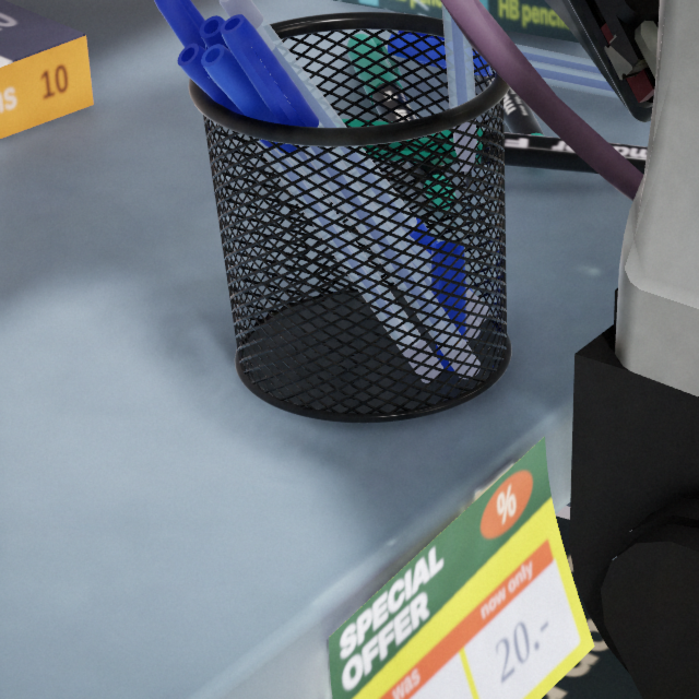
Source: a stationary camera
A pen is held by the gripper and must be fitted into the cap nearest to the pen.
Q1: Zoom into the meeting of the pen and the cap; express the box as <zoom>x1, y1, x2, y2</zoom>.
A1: <zoom>390, 90, 560, 260</zoom>
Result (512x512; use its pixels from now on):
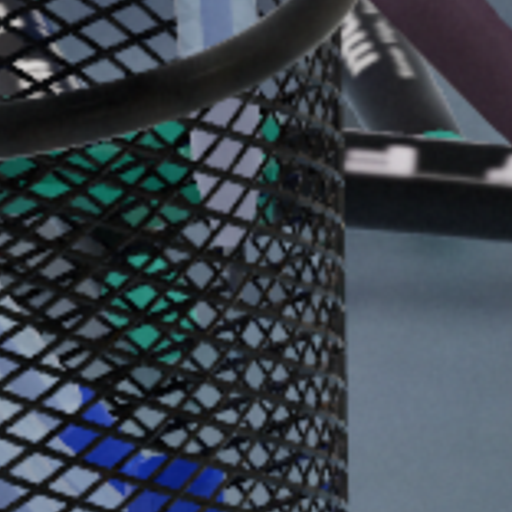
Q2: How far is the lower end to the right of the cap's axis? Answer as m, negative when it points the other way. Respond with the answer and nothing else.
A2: +0.0066
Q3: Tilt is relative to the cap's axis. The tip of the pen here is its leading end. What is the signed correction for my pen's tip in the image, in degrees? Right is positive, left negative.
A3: -2°
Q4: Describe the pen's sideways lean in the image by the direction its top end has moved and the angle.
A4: Left, 2°
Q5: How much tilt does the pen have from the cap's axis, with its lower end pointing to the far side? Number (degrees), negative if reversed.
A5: -2
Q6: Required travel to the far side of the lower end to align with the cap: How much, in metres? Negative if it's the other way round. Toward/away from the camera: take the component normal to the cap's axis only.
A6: -0.0039
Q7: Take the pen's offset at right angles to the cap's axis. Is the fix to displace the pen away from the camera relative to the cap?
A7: No
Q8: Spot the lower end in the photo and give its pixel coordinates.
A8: (237, 298)
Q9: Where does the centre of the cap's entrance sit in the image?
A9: (174, 472)
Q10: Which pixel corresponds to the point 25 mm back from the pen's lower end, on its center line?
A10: (219, 54)
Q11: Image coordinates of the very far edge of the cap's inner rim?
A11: (174, 455)
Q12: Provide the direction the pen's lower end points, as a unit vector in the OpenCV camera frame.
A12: [0.09, 0.90, 0.43]
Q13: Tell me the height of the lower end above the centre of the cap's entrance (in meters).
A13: 0.0163 m
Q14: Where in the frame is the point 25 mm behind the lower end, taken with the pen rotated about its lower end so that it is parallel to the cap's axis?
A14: (230, 57)
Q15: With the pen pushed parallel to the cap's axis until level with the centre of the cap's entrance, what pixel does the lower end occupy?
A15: (242, 452)
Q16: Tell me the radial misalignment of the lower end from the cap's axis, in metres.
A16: 0.0076 m
